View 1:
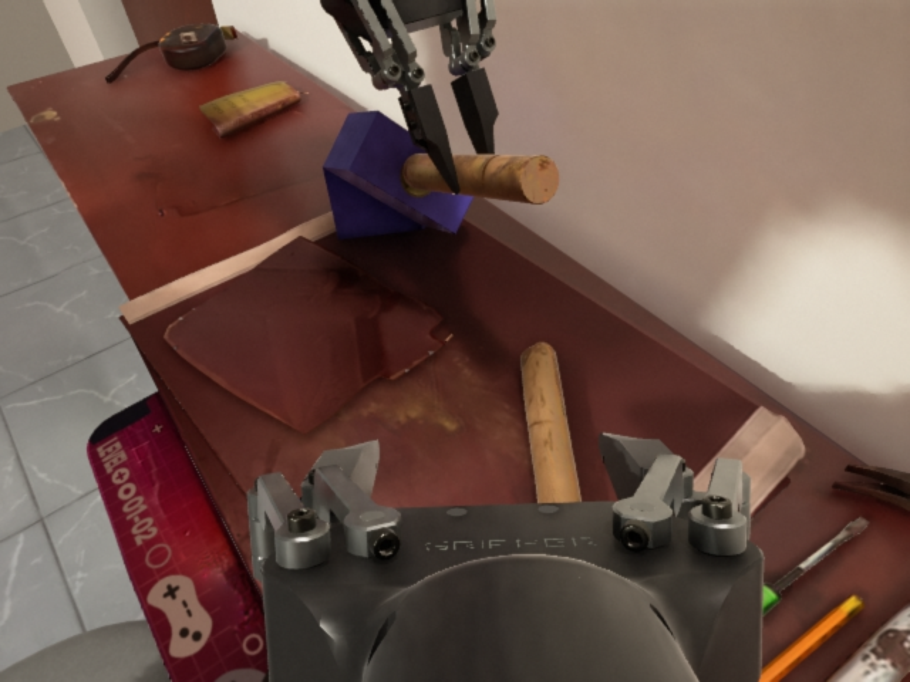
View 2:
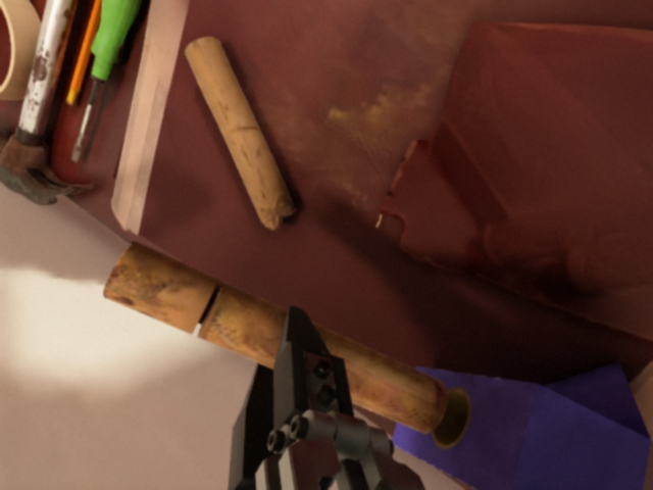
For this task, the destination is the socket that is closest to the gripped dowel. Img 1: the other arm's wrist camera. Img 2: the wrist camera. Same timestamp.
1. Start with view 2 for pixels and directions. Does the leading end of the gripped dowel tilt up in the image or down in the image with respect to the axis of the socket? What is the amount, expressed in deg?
0.5° up
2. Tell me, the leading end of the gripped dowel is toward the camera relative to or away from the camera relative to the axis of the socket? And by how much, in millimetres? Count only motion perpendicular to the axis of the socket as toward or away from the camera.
9.0 mm toward
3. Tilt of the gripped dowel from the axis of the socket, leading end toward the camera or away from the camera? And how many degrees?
0.6° away
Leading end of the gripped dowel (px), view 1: (418, 171)
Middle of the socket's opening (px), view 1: (418, 176)
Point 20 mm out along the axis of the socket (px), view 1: (431, 178)
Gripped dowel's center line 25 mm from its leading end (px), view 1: (434, 172)
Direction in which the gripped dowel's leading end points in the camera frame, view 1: [-0.47, -0.26, 0.84]
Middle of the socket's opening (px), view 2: (450, 417)
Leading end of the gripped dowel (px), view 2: (431, 406)
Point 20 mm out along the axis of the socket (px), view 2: (413, 400)
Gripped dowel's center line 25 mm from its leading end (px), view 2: (382, 384)
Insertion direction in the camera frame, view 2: [0.87, 0.45, 0.19]
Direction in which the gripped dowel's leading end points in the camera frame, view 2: [0.87, 0.44, 0.21]
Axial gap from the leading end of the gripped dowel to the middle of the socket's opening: 16.1 mm
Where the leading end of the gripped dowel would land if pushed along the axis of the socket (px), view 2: (462, 420)
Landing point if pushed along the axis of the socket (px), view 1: (408, 170)
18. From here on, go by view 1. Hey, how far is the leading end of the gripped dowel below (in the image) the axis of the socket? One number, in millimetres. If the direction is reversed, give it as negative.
-3.4
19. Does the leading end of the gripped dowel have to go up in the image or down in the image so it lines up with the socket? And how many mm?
3.4 mm down
